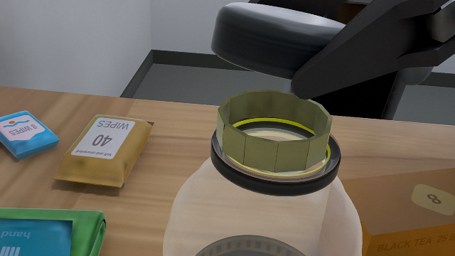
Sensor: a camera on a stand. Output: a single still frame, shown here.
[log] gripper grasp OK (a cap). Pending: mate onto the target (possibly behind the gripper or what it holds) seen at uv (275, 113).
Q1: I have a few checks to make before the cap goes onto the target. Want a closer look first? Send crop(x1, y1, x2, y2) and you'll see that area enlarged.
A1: crop(190, 0, 400, 210)
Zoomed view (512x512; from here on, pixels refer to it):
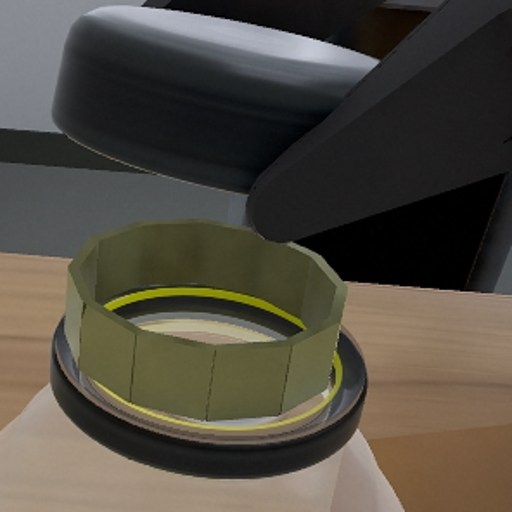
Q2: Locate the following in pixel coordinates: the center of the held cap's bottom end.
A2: x=220, y=149
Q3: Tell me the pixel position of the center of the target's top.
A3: x=207, y=276
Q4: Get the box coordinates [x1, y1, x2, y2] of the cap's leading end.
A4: [49, 104, 391, 206]
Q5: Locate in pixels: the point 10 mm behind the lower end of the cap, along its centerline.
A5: x=239, y=64
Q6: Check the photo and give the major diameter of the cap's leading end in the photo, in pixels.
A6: 350
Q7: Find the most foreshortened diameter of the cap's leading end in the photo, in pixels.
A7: 71
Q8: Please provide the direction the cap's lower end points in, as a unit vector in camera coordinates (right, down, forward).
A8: [-0.18, 0.91, 0.36]
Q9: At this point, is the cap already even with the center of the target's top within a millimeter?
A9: No
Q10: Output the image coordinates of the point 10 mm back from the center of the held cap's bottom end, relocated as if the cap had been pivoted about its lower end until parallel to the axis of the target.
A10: x=230, y=66
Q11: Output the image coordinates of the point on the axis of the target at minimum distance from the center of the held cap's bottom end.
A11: x=223, y=149
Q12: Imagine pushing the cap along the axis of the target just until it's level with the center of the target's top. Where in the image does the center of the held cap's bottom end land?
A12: x=204, y=276
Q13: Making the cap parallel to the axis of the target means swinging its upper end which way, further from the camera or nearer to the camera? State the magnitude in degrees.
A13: 9 degrees nearer
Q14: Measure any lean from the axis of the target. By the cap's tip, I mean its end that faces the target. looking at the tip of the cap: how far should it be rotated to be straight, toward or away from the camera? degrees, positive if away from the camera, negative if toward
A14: +9°
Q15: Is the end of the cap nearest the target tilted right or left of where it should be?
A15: left
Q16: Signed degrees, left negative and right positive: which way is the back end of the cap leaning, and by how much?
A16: +6°
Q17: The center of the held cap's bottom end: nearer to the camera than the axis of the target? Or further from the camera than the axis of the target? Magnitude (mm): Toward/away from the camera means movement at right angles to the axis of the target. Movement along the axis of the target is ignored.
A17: 0.1 mm nearer
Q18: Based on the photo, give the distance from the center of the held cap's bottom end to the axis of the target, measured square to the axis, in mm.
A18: 0.4
